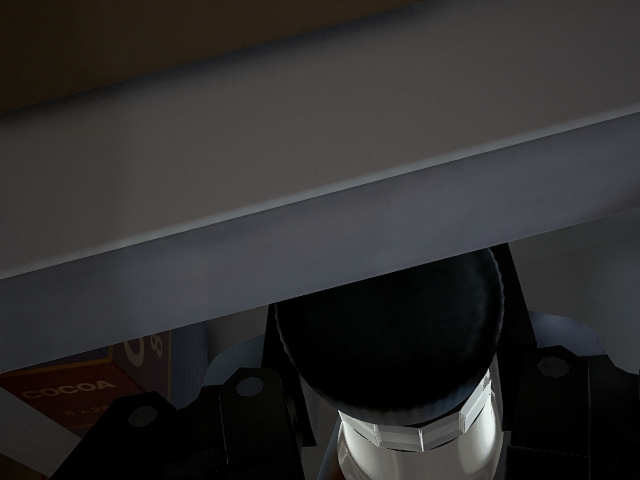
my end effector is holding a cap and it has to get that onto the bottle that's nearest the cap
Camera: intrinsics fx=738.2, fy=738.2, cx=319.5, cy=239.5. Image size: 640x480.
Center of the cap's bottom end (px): (392, 318)
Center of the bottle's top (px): (405, 349)
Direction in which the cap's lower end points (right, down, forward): [0.15, 0.39, 0.91]
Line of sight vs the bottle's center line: 22°
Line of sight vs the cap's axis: 17°
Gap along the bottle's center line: 9.4 mm
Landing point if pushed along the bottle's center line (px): (395, 337)

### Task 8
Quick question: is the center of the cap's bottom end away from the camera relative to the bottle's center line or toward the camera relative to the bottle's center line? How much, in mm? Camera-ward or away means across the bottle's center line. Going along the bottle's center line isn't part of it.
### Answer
Away, 2.8 mm

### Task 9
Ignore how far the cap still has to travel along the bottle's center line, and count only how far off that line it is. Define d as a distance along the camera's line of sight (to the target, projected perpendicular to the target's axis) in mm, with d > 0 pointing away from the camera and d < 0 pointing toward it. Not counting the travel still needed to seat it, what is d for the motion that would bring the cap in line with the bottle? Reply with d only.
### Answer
-2.8

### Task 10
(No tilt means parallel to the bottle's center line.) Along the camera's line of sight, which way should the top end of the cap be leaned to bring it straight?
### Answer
Away from the camera

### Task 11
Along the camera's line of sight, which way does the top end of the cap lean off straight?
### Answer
Toward the camera
